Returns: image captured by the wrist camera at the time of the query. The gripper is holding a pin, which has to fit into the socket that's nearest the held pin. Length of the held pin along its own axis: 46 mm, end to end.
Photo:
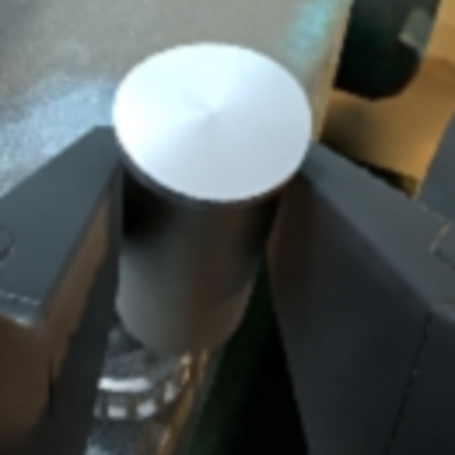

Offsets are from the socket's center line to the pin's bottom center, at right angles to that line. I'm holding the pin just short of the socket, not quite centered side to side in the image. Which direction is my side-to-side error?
Rightward.
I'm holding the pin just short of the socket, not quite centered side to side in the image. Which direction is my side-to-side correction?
Leftward.
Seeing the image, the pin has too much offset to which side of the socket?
The right
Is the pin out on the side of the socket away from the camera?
No
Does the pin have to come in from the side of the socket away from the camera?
No
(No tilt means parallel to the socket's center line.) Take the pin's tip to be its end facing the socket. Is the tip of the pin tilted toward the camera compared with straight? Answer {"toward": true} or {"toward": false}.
{"toward": false}
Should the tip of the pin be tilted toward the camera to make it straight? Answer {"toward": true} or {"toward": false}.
{"toward": true}
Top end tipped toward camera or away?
toward
